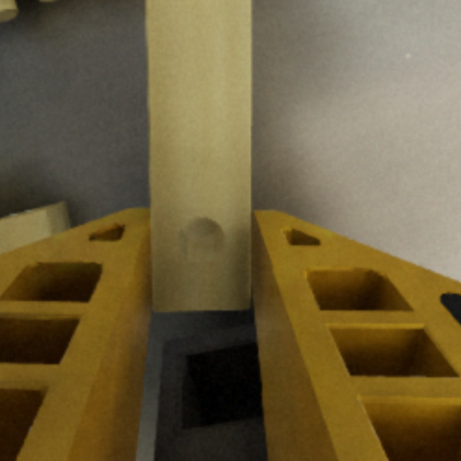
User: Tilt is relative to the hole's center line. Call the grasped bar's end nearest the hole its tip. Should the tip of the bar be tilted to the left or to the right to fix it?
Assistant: The tip should be tilted to the right.

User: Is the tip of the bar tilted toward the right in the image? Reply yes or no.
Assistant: no

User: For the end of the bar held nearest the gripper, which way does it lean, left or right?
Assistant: right

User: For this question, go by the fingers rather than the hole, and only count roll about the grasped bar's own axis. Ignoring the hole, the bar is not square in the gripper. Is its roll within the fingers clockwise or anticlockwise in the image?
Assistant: Anticlockwise

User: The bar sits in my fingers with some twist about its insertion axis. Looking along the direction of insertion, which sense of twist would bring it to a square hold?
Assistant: Clockwise

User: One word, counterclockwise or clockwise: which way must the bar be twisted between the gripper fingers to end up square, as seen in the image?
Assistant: clockwise

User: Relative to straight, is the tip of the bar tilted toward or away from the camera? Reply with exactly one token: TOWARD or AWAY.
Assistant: TOWARD

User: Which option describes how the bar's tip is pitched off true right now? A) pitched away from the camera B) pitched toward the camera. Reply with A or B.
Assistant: B

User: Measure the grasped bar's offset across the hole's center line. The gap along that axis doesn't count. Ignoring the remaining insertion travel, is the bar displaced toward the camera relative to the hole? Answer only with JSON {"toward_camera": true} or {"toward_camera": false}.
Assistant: {"toward_camera": false}

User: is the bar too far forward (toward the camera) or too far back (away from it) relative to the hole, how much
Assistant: too far back, 2.4 mm

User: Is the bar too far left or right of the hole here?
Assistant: right

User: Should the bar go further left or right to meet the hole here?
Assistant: left

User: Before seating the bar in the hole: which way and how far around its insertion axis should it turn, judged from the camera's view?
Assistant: clockwise 4°

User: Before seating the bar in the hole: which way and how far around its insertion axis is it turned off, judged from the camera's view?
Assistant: counterclockwise 4°
